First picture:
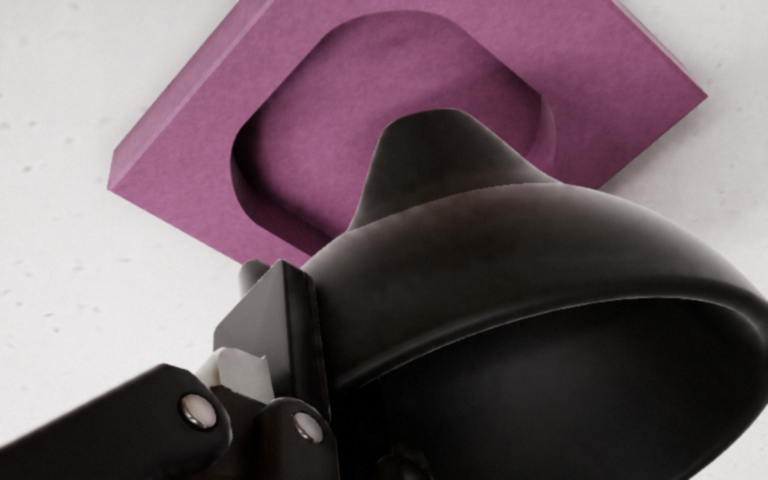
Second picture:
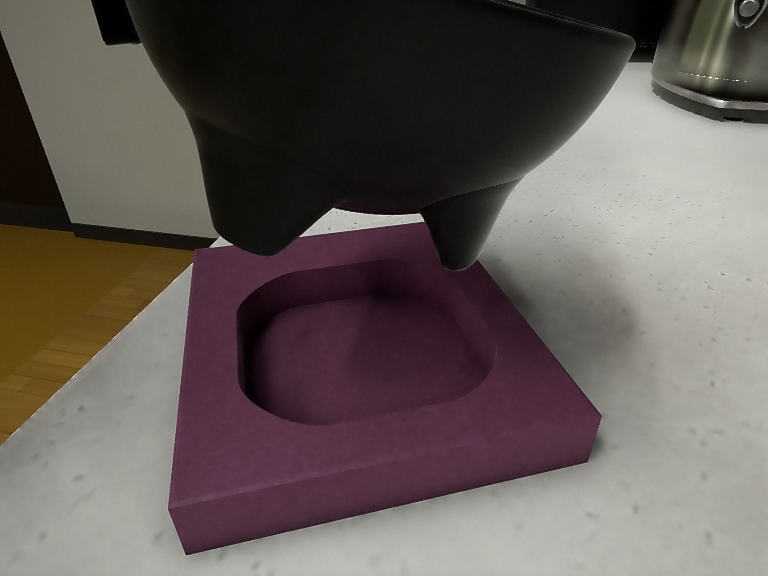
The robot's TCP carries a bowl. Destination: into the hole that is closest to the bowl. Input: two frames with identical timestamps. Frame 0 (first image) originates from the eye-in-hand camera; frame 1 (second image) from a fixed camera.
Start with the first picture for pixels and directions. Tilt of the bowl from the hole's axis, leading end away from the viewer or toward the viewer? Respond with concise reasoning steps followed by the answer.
If it were straight, the bowl would be seen about 41° from end-on
It's seen about 53° from end-on
Its tail end leans 53 - 41 = 12° away from the viewer, so its leading end points toward the viewer
Answer: toward
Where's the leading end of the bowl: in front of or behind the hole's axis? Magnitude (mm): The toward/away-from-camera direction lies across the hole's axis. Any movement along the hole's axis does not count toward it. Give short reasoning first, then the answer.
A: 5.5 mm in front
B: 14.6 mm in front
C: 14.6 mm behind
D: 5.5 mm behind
The first picture: leading end at [418, 245], hole at [395, 162]
The second picture: leading end at [340, 203], hole at [360, 325]
Let g be the gap along the axis, d the offset away from the first picture's camera, and s the offset to the right in the first picture
s ≈ 0.9 mm
In the first picture it looks 21.0 mm out along the axis: 0.58 g + 0.82 d = 21.0
In the second picture it looks 37.1 mm out along the axis: 0.8 g - 0.26 d + 0.55 s = 37.1
Solving: g = 44.0 mm, d = -5.5 mm
Answer: A
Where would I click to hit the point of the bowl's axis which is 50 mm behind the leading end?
[488, 419]
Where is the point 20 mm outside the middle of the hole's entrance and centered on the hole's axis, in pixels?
[405, 204]
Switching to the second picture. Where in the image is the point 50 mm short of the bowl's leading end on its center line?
[376, 26]
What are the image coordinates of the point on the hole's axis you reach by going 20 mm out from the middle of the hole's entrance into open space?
[358, 276]
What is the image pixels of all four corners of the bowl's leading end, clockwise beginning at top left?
[215, 144], [416, 173], [495, 277], [210, 255]
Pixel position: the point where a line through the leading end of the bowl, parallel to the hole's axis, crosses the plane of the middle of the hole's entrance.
[347, 320]
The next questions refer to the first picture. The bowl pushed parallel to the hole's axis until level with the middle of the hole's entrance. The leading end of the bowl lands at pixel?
[394, 146]
